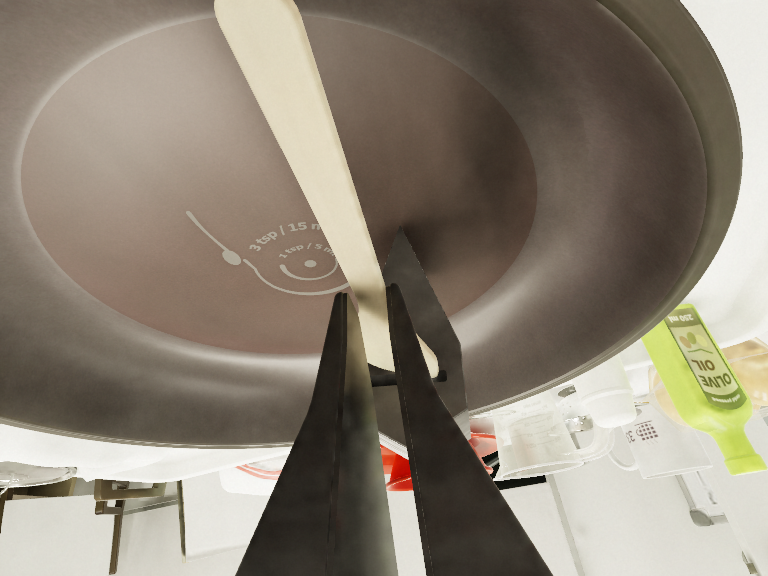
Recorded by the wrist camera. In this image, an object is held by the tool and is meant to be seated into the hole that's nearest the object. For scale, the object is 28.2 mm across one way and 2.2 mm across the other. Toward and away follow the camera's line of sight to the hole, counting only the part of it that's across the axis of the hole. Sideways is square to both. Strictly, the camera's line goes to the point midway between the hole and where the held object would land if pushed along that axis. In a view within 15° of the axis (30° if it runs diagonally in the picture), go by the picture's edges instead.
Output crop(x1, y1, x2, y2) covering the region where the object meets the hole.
crop(270, 210, 490, 430)
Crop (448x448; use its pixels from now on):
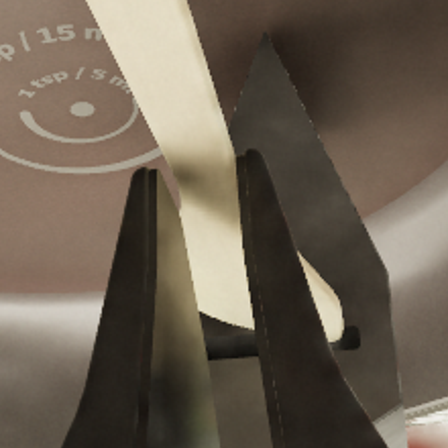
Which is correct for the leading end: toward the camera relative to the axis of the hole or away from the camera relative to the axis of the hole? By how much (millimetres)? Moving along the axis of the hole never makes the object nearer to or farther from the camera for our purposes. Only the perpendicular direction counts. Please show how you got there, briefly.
Leading end at (269, 327), hole at (276, 343)
Gap along the axis ≈ 3.6 mm
Pushed straight in, it lands at (272, 334)
Its miss has a component of 10.3 px away from the camera
Scale that way ≈ 5.19 px/mm
Offset = 10.3 / 5.19 = 2.0 mm
=> 2.0 mm away
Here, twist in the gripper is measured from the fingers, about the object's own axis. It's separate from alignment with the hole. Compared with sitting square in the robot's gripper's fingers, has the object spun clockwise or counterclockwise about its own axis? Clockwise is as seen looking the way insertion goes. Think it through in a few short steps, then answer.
Across its leading end, its midline runs from (217, 315) to (322, 340)
Square in the fingers, that would run from (215, 335) to (323, 319)
So it's rolled about 22° clockwise
=> Clockwise
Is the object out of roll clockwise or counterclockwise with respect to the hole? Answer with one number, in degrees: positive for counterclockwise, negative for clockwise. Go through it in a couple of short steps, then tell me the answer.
Across its leading end, its midline runs from (217, 315) to (322, 340)
Matched to the hole, that would run from (215, 331) to (324, 323)
So it's rolled about 17° clockwise
=> -17
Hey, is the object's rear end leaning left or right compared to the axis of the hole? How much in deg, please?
1° right
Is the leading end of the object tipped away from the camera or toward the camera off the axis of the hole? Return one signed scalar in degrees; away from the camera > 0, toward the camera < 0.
2
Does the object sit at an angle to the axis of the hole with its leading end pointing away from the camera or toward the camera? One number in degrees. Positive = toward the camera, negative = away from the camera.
-2
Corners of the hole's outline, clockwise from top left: (196, 338), (359, 325), (361, 349), (196, 361)
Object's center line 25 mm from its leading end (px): (248, 277)
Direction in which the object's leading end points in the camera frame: [0.16, 0.48, 0.86]
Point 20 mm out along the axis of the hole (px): (258, 304)
